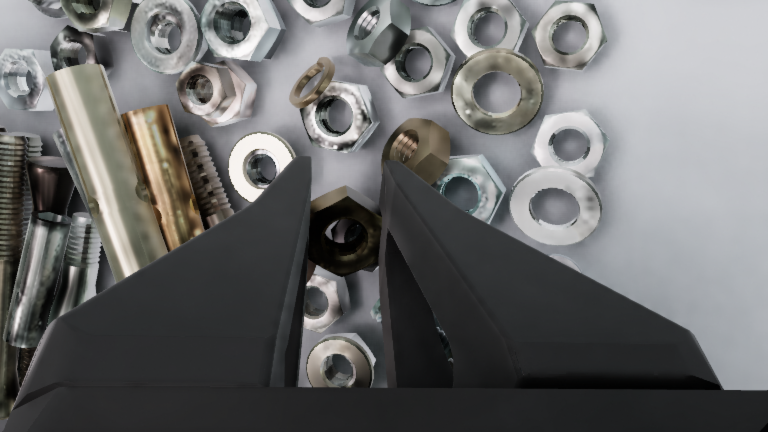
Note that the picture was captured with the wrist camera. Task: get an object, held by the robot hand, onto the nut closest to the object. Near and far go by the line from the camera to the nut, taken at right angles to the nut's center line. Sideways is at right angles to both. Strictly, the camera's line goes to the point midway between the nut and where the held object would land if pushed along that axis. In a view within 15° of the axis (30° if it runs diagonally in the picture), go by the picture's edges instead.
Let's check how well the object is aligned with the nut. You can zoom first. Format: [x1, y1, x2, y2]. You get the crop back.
[240, 100, 450, 310]
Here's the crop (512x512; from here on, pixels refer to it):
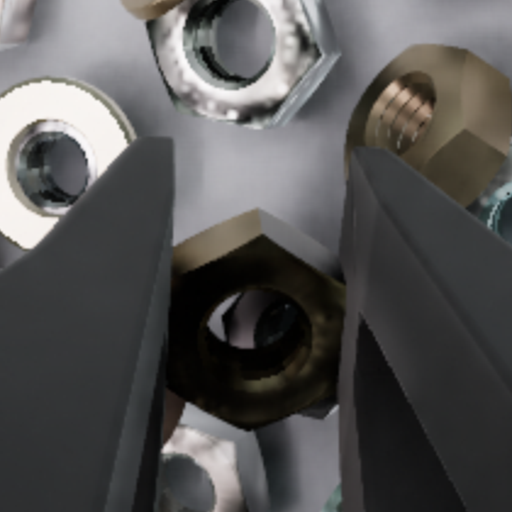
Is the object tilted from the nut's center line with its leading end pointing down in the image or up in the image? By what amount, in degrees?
Up, 23°
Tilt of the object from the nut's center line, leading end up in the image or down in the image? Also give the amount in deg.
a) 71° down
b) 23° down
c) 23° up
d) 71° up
c
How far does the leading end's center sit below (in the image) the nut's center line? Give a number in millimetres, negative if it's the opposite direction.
-5
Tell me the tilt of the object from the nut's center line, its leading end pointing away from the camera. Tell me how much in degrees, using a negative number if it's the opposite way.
14
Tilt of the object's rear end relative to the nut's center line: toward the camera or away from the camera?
Toward
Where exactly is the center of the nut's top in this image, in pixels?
[296, 341]
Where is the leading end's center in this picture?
[250, 302]
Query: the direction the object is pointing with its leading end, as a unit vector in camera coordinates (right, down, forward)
[-0.11, -0.39, 0.91]
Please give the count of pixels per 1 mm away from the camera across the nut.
10.9
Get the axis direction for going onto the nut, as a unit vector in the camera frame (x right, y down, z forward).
[0.29, -0.16, 0.94]
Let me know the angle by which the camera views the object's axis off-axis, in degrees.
24°
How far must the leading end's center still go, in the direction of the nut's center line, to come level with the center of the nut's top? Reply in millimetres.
6 mm
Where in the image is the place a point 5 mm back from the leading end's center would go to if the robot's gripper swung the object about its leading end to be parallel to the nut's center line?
[228, 312]
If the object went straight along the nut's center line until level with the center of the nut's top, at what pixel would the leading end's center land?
[274, 290]
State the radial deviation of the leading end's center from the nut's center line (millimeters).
5 mm
